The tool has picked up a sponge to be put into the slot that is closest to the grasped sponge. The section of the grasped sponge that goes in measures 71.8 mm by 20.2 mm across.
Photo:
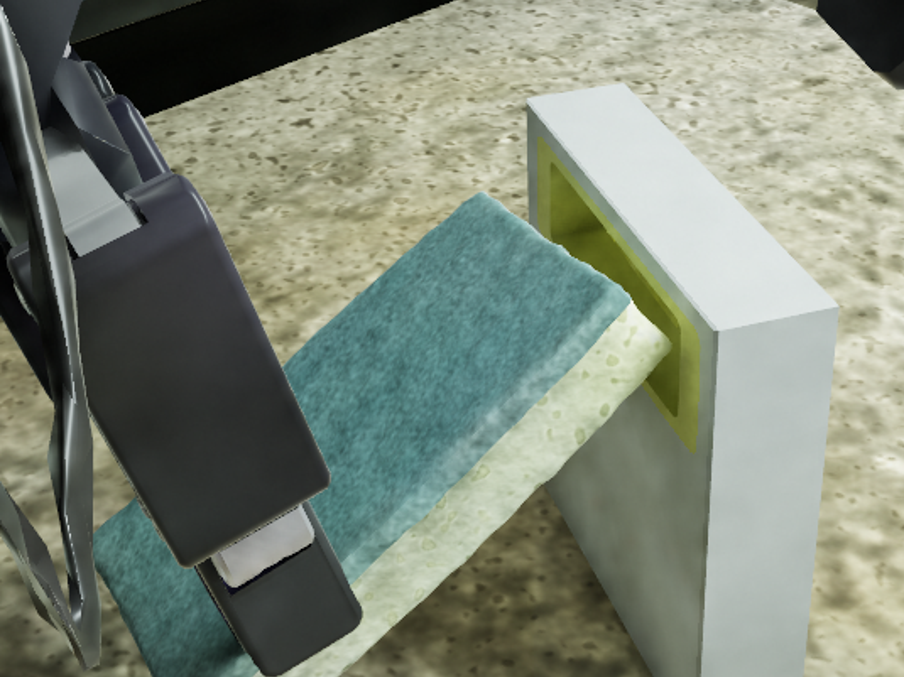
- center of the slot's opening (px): (608, 281)
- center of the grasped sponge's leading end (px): (573, 261)
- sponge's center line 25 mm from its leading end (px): (485, 343)
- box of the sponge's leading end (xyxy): [487, 190, 674, 338]
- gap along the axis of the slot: 8.5 mm
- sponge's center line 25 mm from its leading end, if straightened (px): (458, 283)
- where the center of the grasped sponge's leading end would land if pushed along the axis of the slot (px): (611, 254)
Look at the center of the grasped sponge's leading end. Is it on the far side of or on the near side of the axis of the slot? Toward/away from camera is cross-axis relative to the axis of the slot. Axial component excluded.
near side
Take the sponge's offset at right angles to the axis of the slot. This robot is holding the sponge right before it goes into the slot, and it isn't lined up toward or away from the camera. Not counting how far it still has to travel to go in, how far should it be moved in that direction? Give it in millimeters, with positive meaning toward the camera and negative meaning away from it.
-5.2 mm
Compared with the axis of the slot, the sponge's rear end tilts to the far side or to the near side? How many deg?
7.2 deg to the far side
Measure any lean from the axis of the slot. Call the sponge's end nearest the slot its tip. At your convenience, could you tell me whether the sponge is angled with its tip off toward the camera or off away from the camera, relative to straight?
Toward
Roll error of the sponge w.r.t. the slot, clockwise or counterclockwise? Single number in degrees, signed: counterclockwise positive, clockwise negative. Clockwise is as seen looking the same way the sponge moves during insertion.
8.1
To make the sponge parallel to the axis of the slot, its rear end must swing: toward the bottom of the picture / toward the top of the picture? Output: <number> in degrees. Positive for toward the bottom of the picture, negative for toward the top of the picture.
-31.8
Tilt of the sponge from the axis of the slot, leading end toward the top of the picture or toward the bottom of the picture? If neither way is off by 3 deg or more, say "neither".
up
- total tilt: 32.6 deg
